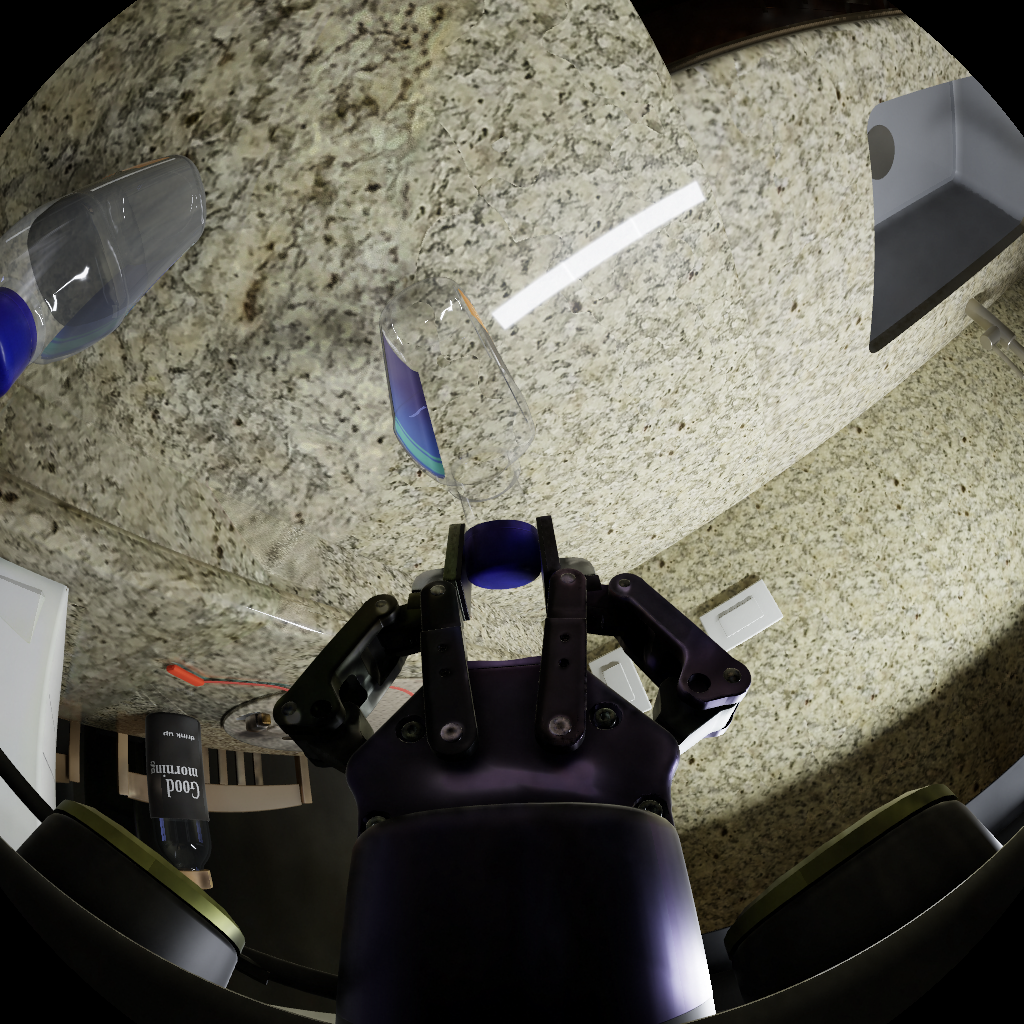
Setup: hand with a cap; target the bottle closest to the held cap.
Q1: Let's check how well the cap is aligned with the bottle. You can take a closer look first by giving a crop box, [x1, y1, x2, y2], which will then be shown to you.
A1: [380, 390, 590, 600]
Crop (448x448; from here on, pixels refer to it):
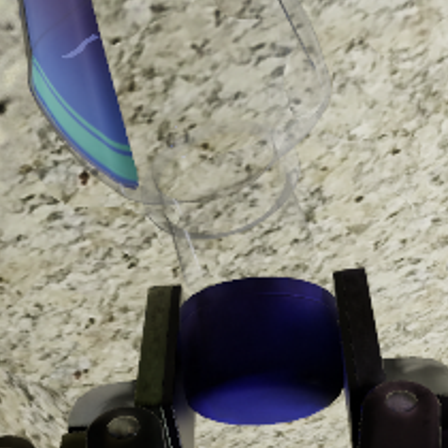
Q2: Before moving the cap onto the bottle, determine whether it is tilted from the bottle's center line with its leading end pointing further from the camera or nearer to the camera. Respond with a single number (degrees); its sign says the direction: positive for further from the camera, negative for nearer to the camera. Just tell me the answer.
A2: -8
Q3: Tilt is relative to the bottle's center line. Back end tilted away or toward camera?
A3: away
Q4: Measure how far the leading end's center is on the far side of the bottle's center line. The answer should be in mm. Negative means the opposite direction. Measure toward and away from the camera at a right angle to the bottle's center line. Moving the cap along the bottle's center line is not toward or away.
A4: +9
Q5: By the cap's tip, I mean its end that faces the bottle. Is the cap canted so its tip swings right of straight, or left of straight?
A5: Right
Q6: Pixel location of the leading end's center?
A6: (257, 310)
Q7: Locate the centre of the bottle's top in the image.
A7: (224, 191)
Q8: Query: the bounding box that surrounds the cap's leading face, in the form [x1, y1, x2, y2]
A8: [177, 274, 336, 342]
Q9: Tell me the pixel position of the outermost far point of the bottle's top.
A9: (239, 235)
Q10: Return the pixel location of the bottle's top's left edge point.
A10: (153, 216)
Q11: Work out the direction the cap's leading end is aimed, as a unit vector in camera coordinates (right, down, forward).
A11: [-0.08, -0.88, 0.46]
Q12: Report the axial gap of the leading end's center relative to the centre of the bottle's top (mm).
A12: 24
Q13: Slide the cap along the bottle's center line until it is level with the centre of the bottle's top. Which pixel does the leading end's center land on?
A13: (225, 220)
